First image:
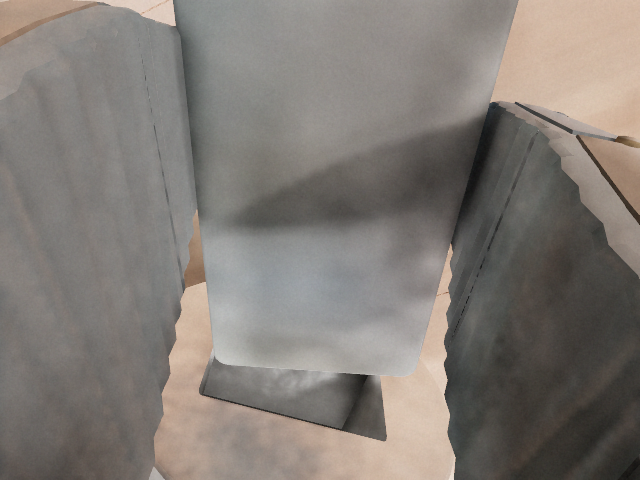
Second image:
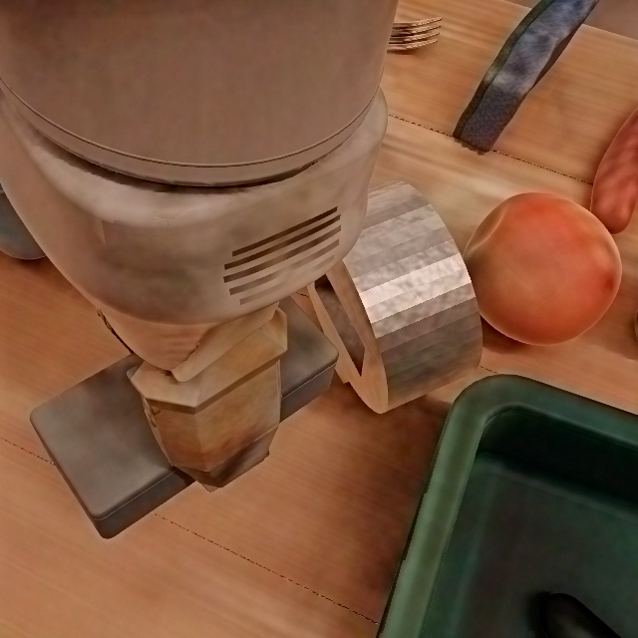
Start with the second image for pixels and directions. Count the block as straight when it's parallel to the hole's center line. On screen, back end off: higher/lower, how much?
Lower, 9°
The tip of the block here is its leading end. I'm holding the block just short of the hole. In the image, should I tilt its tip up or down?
Down
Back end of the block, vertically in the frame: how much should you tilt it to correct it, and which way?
9°, up
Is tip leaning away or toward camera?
away
